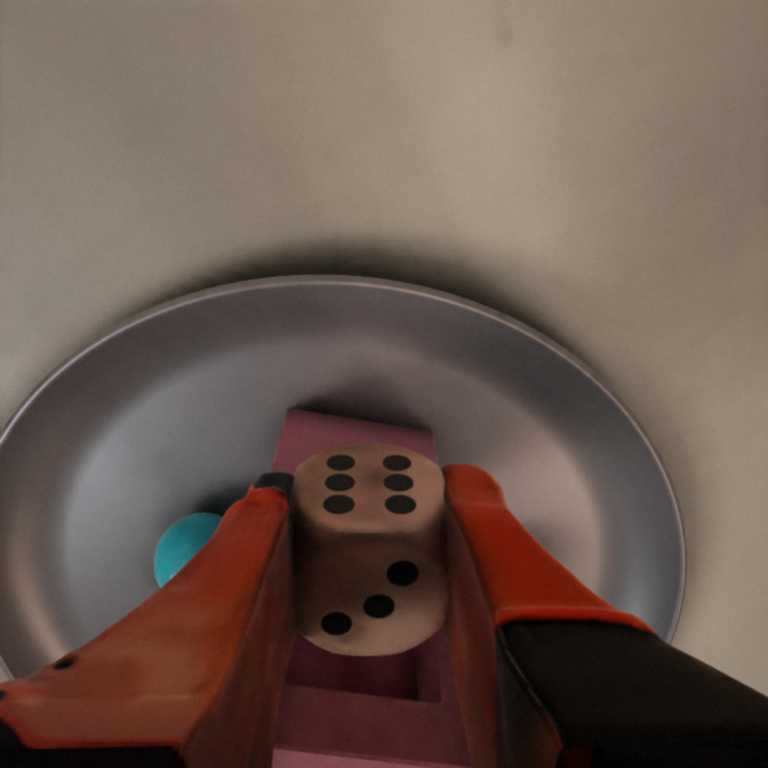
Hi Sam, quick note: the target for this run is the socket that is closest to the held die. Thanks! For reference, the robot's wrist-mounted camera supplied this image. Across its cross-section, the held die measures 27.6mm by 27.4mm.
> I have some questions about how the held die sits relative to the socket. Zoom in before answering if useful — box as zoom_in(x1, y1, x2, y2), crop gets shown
zoom_in(160, 338, 590, 768)
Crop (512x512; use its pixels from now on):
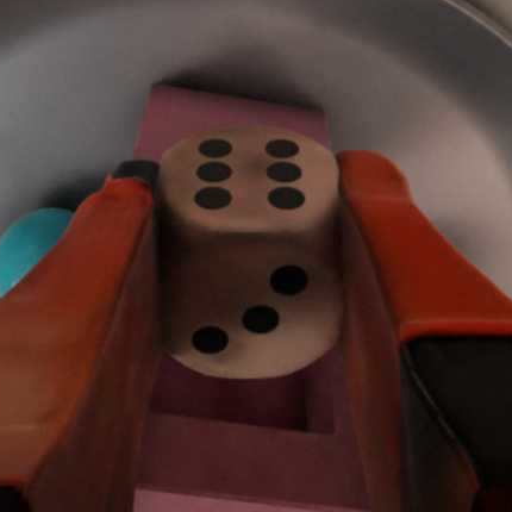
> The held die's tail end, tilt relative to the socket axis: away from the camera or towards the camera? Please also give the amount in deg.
Towards, 4 deg
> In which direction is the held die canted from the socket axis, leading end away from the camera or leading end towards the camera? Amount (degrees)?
Away, 4 deg
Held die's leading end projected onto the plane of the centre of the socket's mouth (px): (234, 363)
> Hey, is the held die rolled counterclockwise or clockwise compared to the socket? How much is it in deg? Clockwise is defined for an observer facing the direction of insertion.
Counterclockwise, 2 deg
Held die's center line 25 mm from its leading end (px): (248, 191)
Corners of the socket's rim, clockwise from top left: (168, 279), (322, 302), (335, 436), (147, 411)
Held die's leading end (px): (246, 313)
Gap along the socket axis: 11.5 mm
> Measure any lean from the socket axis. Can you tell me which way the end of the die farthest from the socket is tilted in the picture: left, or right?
Left
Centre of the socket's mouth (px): (244, 350)
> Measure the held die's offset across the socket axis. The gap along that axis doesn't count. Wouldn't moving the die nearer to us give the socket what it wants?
No
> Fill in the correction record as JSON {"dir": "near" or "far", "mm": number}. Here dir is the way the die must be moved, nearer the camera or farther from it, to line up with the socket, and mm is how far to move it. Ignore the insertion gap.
{"dir": "far", "mm": 3.4}
